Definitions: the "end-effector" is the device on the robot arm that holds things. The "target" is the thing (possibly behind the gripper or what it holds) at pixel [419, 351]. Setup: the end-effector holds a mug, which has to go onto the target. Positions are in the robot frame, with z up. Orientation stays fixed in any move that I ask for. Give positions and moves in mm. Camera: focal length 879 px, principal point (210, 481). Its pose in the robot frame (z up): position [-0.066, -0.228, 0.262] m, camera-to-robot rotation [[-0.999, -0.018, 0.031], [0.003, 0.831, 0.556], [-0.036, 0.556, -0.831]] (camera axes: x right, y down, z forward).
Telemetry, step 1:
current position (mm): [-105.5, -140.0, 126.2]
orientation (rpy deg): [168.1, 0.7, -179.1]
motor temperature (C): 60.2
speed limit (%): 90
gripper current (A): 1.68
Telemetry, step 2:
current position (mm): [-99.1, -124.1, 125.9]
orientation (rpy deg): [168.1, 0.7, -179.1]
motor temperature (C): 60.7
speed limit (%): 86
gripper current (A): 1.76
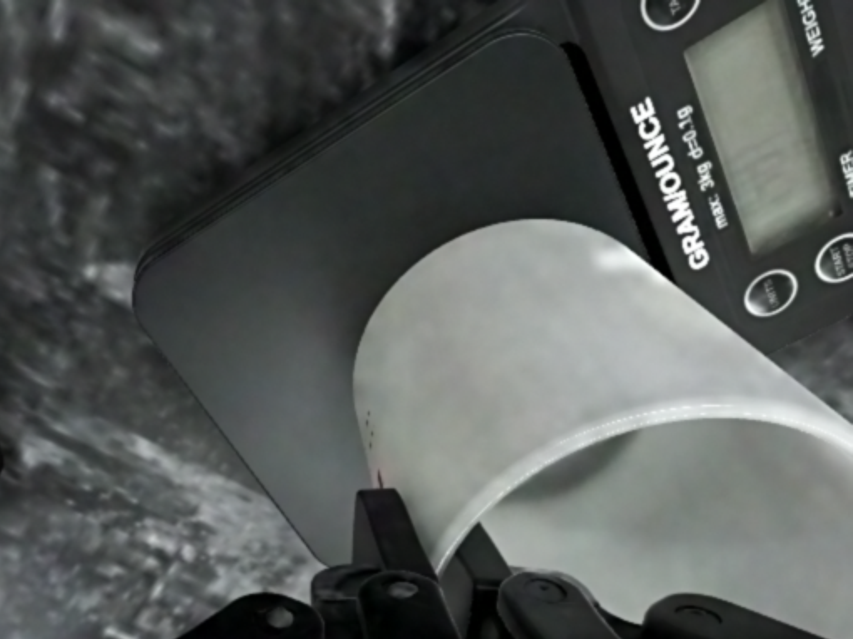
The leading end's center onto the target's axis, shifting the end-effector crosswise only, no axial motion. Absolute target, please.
[-81.6, -117.6, 125.9]
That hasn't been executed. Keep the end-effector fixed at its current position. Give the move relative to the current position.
[0.0, 0.0, 0.0]
